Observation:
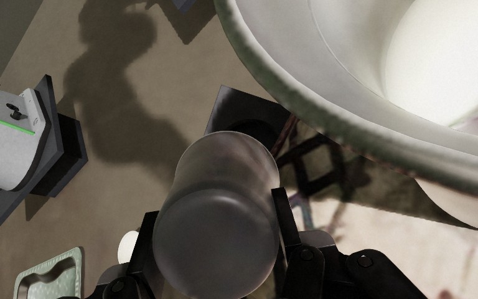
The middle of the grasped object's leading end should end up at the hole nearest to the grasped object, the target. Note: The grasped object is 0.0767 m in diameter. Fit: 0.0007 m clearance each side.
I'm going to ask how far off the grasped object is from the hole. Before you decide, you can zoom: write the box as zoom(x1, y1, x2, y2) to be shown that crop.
zoom(120, 60, 330, 270)
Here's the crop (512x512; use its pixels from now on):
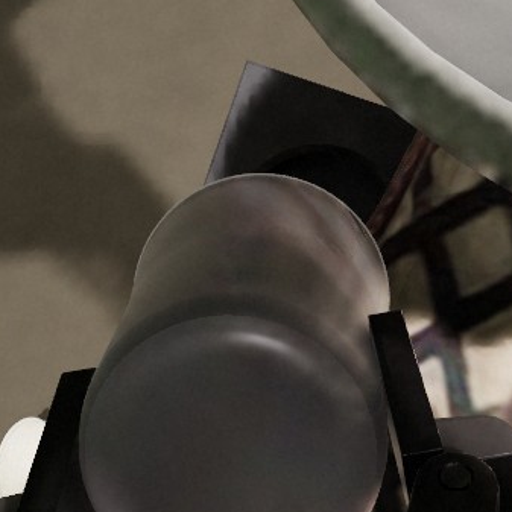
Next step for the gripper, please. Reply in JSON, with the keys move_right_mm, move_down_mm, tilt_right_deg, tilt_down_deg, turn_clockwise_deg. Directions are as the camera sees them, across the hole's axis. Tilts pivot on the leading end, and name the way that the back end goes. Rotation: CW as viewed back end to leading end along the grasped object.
{"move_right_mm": 16.3, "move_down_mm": -22.1, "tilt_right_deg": -2, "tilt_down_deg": -10, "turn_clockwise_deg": 0}
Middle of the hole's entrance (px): x=318, y=231
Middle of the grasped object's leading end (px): x=261, y=300
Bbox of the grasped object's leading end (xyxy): [134, 173, 388, 422]
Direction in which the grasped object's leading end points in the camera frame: [0.01, -0.14, 0.99]
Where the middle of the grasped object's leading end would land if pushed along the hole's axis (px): x=281, y=281
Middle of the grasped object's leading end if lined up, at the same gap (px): x=315, y=226
